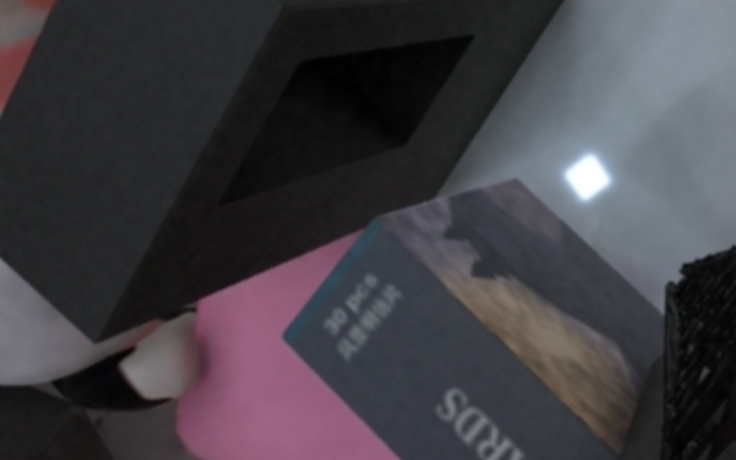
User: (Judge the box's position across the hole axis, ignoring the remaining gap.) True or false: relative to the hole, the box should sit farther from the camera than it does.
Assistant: True
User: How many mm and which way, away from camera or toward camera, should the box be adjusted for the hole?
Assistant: 5.9 mm away from the camera.
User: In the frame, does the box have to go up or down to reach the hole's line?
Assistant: It has to go up in the frame.
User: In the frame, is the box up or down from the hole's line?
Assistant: It's down from the line in the frame.
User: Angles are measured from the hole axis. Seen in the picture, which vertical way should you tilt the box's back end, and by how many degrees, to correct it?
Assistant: Up, 4°
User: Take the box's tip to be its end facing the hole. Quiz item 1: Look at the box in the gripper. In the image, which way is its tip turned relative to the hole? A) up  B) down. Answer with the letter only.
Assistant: A
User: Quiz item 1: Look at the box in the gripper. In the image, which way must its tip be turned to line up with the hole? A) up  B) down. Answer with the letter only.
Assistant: B
